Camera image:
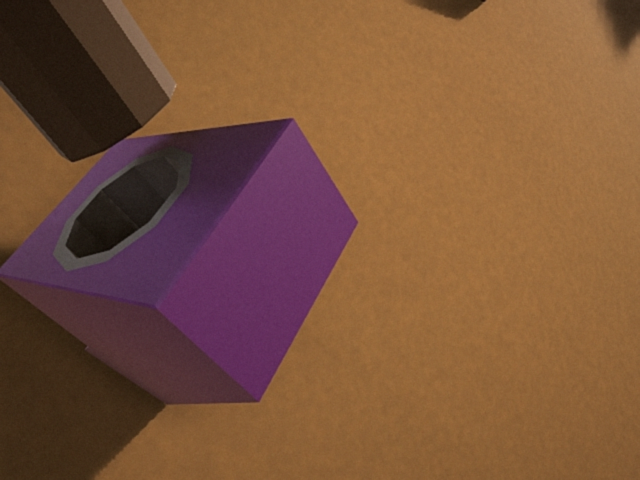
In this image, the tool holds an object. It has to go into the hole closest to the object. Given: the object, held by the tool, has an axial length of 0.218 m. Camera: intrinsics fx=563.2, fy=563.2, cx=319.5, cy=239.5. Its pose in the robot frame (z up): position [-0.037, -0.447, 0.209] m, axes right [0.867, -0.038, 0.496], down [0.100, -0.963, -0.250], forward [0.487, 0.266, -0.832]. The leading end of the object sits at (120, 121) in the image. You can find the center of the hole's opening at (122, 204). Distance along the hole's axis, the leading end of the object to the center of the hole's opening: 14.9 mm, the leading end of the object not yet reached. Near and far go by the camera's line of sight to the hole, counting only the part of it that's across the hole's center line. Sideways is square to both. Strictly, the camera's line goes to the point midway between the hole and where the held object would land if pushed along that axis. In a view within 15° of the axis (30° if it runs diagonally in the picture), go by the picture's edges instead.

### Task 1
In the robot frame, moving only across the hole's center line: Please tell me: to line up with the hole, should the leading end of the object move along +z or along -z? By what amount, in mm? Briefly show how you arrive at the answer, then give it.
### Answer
Move right ≈ -14.2 mm, along [0.65, 0.66, 0.39]
Move farther from the camera ≈ -7.8 mm, along [-0.10, 0.58, -0.81]
z: -14.2 × 0.39 + -7.8 × -0.81 = 0.8 mm
Answer: 0.8 mm +z

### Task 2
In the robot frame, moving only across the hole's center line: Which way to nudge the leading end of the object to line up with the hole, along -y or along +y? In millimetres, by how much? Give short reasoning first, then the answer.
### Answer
Move right ≈ -14.2 mm, along [0.65, 0.66, 0.39]
Move farther from the camera ≈ -7.8 mm, along [-0.10, 0.58, -0.81]
y: -14.2 × 0.66 + -7.8 × 0.58 = -13.9 mm
Answer: 13.9 mm -y

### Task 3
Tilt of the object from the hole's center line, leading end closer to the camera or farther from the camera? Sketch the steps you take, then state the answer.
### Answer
If it were straight, the object would be seen about 74° from end-on
It's seen about 77° from end-on
Its back end leans 77 - 74 = 3° farther from the camera, so its leading end points closer to the camera
Answer: closer

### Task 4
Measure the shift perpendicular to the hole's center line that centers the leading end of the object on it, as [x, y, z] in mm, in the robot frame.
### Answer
[-8.4, -13.8, 0.8]

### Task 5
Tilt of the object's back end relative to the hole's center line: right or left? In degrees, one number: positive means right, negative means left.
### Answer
4

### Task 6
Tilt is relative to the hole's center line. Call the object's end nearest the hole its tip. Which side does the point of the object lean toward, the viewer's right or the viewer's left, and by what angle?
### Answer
The viewer's left, 4°

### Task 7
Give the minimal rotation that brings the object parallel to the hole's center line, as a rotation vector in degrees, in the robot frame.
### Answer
[2, -1, 4]

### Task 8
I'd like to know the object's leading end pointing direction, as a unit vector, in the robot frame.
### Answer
[0.72, -0.55, -0.42]

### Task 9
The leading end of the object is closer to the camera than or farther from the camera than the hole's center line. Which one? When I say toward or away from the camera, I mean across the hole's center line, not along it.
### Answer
farther
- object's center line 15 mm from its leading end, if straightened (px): (80, 74)
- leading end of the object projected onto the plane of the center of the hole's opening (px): (155, 162)
